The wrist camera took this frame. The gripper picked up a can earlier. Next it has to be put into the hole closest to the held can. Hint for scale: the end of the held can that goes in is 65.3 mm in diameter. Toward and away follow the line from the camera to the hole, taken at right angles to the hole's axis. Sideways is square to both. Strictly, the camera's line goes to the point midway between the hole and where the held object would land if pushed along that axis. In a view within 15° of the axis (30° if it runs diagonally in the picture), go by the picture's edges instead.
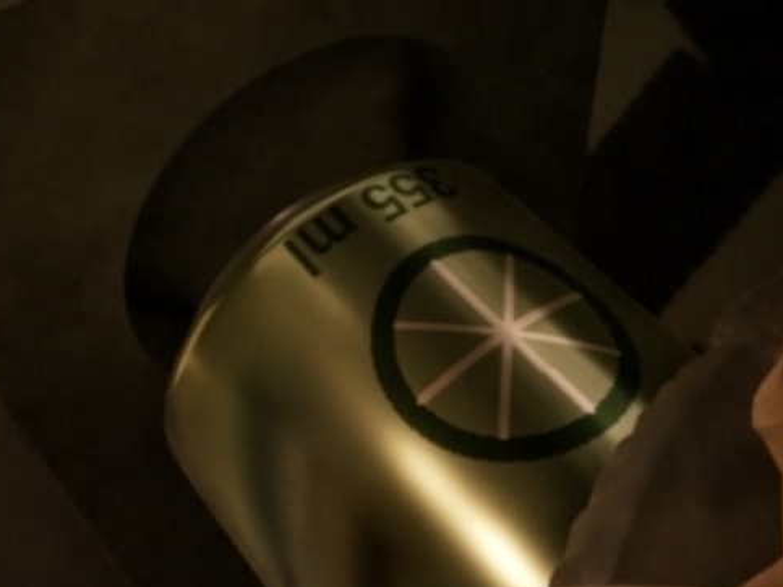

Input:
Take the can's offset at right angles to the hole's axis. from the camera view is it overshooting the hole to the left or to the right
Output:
to the left
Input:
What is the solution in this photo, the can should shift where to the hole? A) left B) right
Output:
B
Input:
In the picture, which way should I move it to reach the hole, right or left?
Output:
right
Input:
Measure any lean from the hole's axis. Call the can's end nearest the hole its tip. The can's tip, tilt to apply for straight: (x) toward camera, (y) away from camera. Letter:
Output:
y
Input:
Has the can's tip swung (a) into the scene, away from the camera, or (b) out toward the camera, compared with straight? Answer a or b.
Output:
b
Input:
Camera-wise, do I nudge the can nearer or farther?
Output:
nearer
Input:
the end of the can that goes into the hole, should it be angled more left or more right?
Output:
right
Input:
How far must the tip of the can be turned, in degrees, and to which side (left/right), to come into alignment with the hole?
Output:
3 degrees, right
